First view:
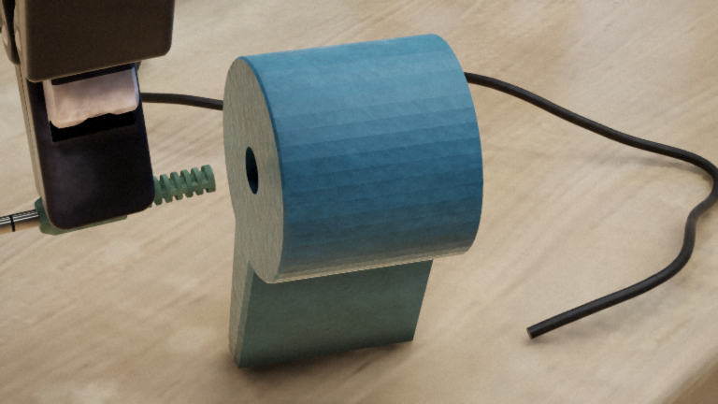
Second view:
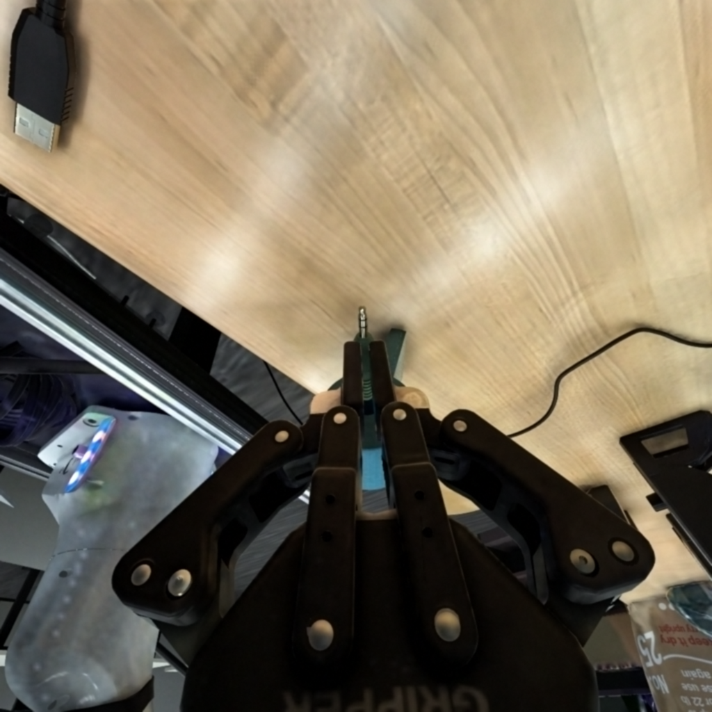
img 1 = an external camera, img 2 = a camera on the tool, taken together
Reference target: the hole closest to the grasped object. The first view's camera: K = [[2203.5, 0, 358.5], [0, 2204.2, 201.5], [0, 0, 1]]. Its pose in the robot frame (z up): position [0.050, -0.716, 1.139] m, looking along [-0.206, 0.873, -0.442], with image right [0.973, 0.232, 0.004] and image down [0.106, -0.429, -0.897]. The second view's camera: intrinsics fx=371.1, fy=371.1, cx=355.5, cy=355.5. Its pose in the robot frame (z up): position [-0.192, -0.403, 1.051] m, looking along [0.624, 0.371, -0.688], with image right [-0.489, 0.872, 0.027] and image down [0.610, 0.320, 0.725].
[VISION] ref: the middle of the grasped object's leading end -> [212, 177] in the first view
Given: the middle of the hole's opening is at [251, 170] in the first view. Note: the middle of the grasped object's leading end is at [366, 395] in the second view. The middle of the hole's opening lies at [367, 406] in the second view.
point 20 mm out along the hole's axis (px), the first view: [157, 183]
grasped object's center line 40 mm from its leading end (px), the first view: [20, 221]
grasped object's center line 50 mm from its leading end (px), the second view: [362, 307]
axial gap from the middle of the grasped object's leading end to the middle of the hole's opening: 8.6 mm
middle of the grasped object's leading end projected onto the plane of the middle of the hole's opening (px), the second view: [366, 406]
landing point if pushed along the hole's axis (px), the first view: [252, 172]
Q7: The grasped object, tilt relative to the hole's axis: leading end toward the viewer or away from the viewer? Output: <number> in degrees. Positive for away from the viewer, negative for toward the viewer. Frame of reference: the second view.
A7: -5
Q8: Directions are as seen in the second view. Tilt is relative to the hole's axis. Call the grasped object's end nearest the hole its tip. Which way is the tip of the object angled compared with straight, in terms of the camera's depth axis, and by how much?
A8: Toward the camera, 5°
